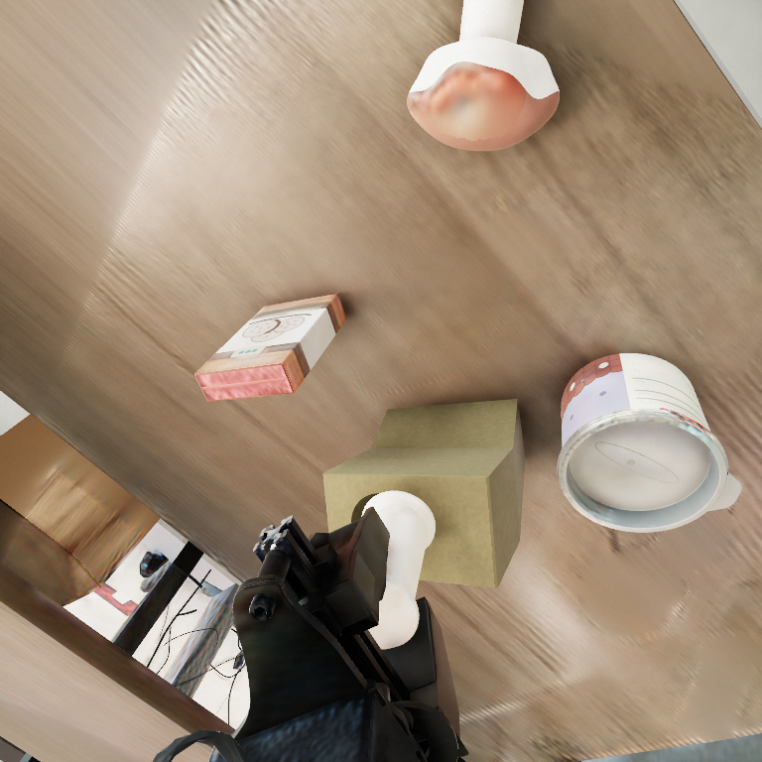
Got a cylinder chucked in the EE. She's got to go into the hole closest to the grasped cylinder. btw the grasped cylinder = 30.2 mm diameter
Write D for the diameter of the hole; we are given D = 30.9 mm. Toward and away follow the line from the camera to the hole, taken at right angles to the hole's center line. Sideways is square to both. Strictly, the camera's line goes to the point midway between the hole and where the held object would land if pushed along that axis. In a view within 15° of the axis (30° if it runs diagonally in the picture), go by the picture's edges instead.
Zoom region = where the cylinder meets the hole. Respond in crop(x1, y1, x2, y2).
crop(330, 420, 530, 620)
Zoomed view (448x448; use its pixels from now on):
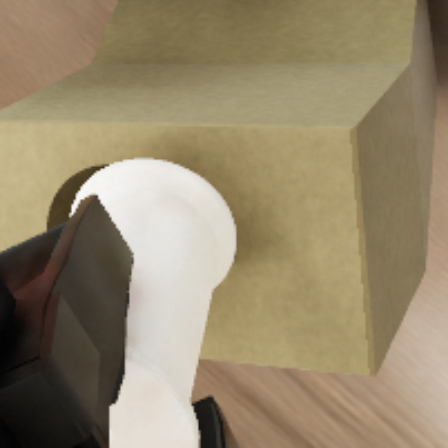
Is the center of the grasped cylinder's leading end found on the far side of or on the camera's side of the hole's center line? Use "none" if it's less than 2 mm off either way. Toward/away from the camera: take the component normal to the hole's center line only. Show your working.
Leading end at [153, 229], hole at [117, 241]
Gap along the axis ≈ 11.6 mm
Pushed straight in, it lands at [176, 209]
Its miss has a component of 66.1 px towards the camera
Scale that way ≈ 4.53 px/mm
Offset = 66.1 / 4.53 = 14.6 mm
So: Camera's side
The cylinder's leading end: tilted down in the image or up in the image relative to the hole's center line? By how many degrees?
Up, 18 degrees
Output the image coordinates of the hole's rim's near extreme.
[169, 195]
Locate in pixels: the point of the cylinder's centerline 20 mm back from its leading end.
[132, 300]
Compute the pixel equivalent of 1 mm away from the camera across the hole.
4.4
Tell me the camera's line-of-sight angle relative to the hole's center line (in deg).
32 degrees
